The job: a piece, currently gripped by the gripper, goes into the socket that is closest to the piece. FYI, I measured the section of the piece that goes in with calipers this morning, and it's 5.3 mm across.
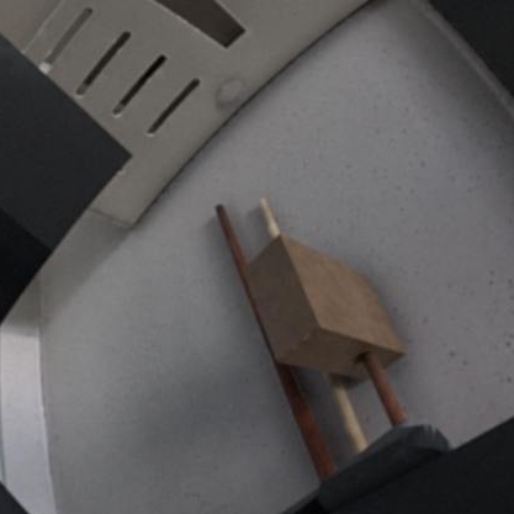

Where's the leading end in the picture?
(367, 355)
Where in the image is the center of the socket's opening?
(362, 358)
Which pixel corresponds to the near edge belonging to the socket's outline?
(360, 353)
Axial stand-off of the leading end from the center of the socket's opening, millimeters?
0.8 mm
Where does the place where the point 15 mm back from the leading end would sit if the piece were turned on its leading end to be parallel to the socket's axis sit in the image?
(385, 394)
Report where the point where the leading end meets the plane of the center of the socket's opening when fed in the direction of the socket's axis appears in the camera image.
(366, 353)
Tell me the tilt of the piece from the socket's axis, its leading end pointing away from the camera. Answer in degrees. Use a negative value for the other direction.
-1
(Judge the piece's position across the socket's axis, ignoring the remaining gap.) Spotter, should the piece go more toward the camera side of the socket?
No
